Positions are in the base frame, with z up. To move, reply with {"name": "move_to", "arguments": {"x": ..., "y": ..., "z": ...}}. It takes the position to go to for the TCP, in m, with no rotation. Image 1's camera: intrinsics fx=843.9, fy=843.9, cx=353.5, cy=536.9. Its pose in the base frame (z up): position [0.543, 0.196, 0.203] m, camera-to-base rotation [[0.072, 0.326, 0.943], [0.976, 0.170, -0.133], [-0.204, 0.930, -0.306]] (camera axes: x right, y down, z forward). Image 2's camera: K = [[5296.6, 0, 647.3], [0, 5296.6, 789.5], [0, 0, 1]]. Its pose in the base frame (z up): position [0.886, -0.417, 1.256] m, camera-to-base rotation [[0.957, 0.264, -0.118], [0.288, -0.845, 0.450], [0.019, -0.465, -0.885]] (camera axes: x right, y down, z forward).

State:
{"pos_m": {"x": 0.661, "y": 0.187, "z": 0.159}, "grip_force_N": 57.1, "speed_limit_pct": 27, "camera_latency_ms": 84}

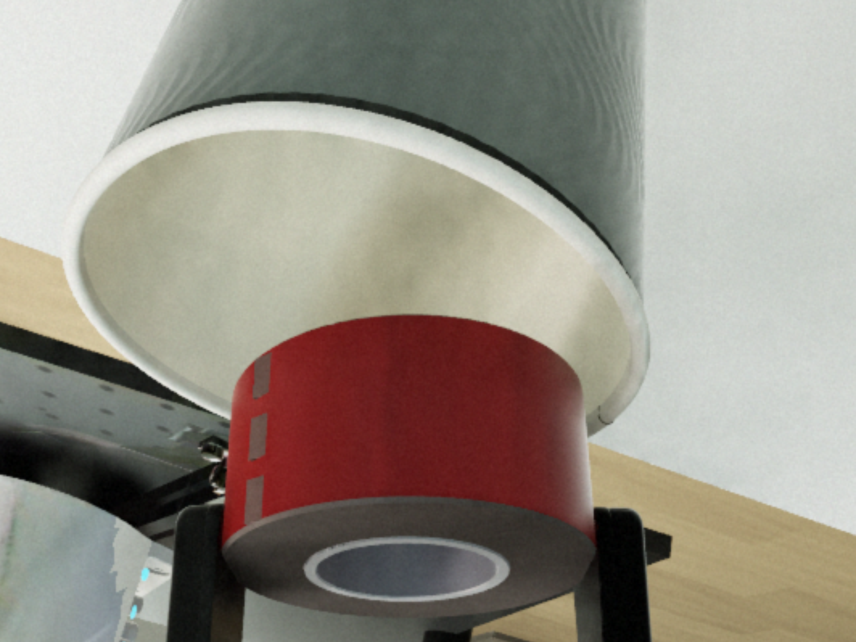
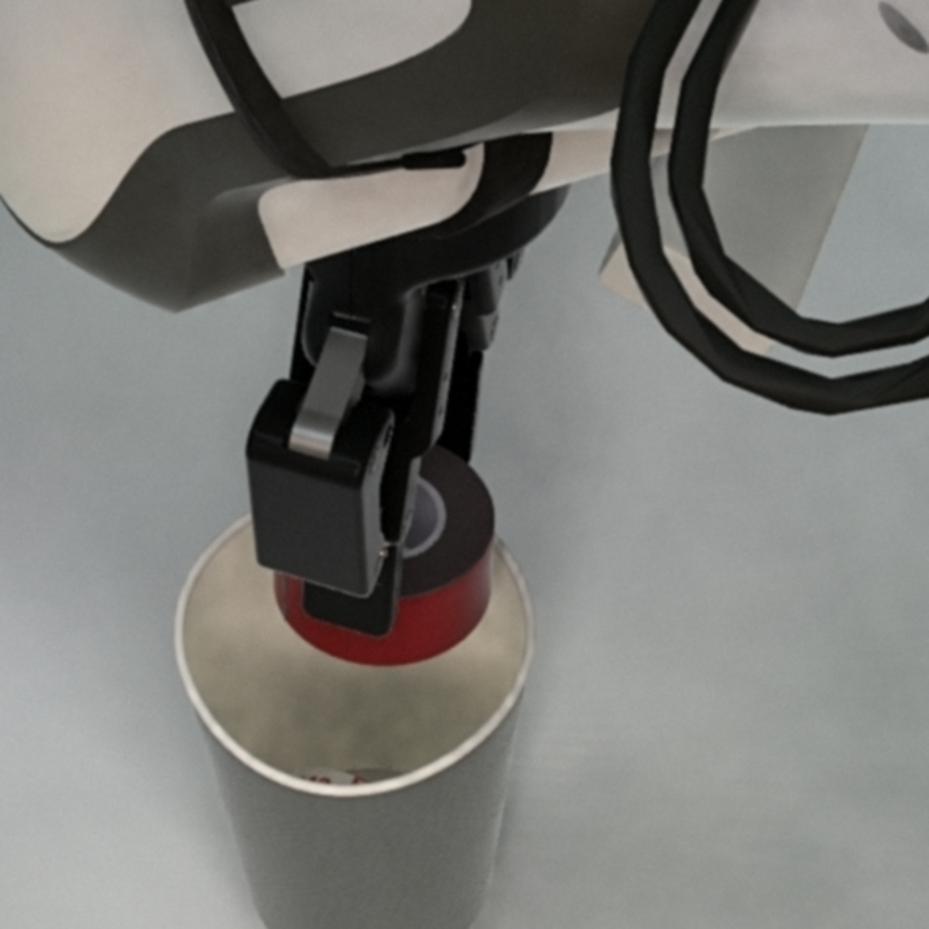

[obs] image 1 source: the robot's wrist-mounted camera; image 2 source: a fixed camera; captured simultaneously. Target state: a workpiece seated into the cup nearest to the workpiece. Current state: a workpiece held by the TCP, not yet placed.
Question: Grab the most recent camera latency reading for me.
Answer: 84 ms
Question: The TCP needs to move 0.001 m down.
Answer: {"name": "move_to", "arguments": {"x": 0.661, "y": 0.187, "z": 0.158}}
